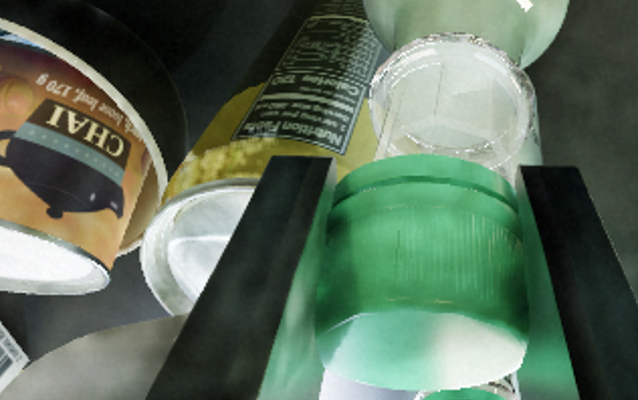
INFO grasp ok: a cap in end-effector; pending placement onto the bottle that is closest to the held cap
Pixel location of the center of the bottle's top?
(442, 177)
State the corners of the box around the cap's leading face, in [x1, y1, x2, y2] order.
[328, 152, 522, 262]
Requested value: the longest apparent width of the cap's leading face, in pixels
194
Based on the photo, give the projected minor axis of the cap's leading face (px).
109
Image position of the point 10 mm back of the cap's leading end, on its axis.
(423, 285)
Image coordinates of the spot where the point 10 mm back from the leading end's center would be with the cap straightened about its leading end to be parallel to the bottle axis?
(416, 273)
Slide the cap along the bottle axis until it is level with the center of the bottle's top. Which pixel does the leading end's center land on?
(430, 179)
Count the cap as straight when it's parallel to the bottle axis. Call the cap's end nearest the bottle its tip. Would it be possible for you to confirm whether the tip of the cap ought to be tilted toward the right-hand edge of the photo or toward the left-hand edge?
It ought to be tilted toward the right-hand edge.
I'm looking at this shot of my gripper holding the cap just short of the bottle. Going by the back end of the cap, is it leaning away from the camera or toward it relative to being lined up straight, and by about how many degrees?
Away from the camera, 12.8°
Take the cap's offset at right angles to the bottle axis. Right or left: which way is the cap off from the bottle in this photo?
It's off to the left.
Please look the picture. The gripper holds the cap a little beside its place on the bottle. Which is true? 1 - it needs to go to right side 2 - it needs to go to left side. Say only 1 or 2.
1
